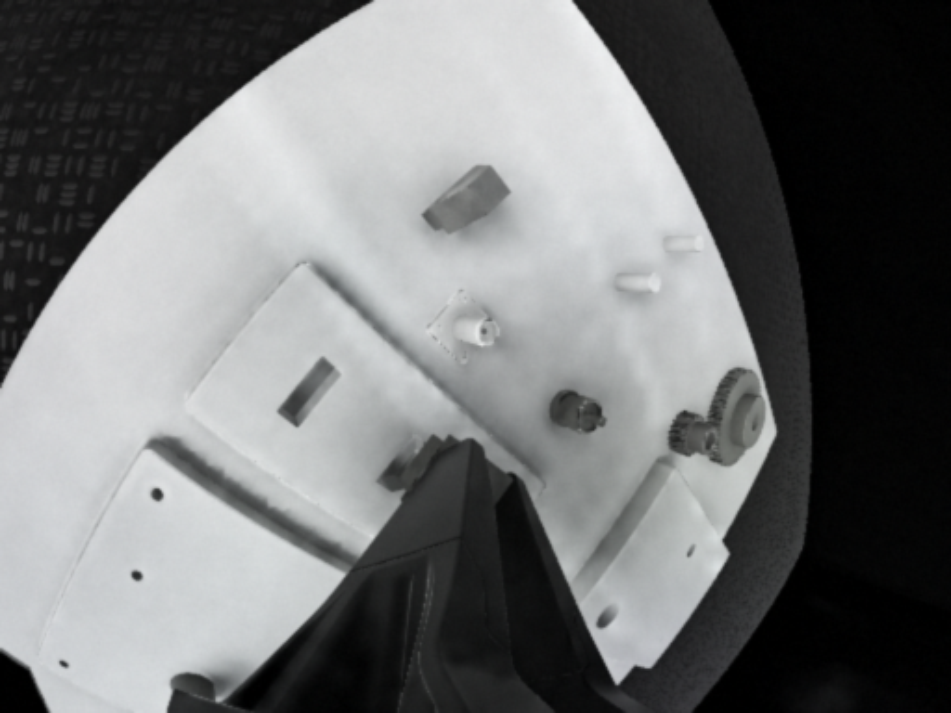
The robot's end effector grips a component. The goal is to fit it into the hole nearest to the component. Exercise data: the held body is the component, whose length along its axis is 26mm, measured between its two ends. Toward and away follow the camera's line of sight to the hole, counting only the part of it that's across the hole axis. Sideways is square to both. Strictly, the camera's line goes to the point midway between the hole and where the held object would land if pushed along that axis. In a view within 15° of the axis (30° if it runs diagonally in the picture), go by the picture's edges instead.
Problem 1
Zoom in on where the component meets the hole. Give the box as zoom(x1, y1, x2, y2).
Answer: zoom(340, 330, 530, 520)
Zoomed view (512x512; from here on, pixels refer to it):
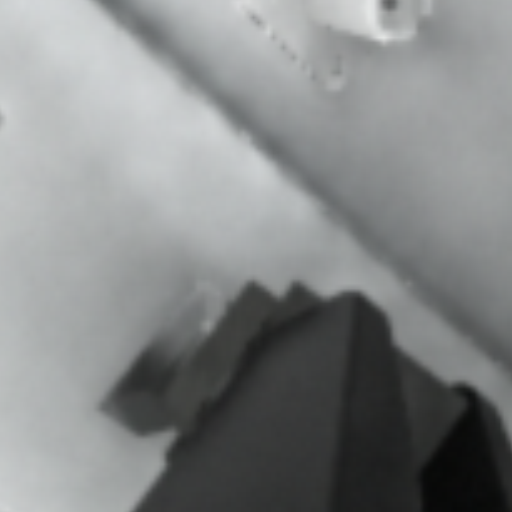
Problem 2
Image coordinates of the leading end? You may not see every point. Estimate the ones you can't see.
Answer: (229, 362)
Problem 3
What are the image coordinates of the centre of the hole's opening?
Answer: (180, 367)
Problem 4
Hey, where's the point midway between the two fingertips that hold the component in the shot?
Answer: (364, 360)
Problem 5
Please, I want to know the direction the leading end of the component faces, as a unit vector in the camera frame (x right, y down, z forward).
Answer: [-0.50, -0.13, 0.86]
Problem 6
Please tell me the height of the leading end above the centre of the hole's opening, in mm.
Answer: 12 mm
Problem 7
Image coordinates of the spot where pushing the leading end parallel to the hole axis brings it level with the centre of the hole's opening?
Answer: (189, 324)
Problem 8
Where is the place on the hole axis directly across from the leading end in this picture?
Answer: (220, 408)
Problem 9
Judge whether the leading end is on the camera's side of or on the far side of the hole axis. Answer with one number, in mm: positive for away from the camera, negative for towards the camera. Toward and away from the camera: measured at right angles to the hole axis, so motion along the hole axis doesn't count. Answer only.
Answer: -3
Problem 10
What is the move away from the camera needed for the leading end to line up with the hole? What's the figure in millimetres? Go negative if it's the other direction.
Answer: +3
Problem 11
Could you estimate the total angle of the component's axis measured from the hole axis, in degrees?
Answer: 1°
